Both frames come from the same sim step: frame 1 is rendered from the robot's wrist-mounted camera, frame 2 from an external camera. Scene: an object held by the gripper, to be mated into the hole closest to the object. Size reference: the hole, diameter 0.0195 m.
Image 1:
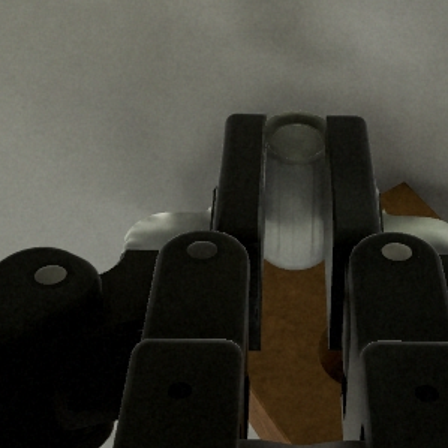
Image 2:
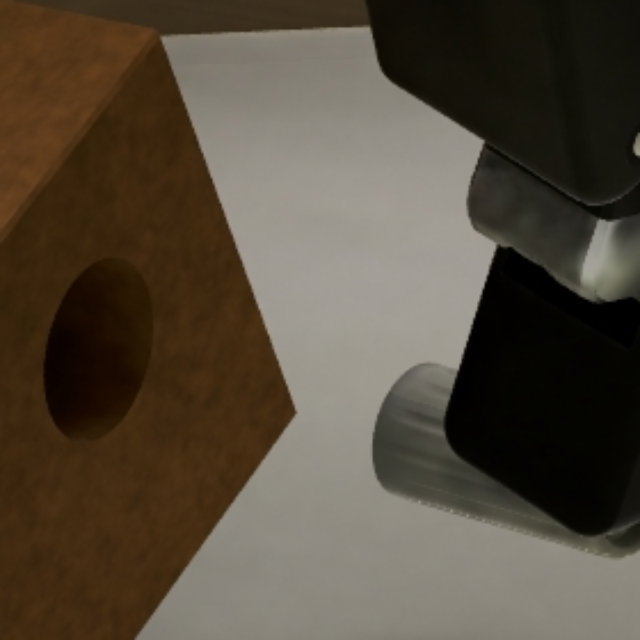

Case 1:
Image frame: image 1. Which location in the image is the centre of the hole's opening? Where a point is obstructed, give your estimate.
(364, 348)
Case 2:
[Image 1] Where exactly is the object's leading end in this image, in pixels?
(294, 241)
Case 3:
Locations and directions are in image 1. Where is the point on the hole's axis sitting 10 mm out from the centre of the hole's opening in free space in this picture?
(361, 321)
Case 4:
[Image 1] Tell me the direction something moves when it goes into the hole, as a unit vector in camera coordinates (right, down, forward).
[0.11, 0.64, 0.76]
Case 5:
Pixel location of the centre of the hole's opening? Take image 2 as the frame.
(99, 350)
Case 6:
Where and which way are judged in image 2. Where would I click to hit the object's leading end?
(414, 429)
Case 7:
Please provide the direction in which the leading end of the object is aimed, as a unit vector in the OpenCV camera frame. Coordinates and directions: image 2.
[-0.77, -0.24, 0.60]
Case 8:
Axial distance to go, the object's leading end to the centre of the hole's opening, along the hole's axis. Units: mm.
31 mm
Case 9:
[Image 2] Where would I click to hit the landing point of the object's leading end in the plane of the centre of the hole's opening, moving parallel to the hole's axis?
(161, 370)
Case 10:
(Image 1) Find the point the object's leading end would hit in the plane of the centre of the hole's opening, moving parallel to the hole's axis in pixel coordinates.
(309, 332)
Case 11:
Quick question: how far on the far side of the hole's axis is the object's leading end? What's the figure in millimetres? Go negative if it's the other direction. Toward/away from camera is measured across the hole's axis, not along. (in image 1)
6
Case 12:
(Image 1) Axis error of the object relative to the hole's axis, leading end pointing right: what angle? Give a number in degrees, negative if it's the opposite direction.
-7
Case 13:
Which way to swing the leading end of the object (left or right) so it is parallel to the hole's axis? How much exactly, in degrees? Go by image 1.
right, 7°
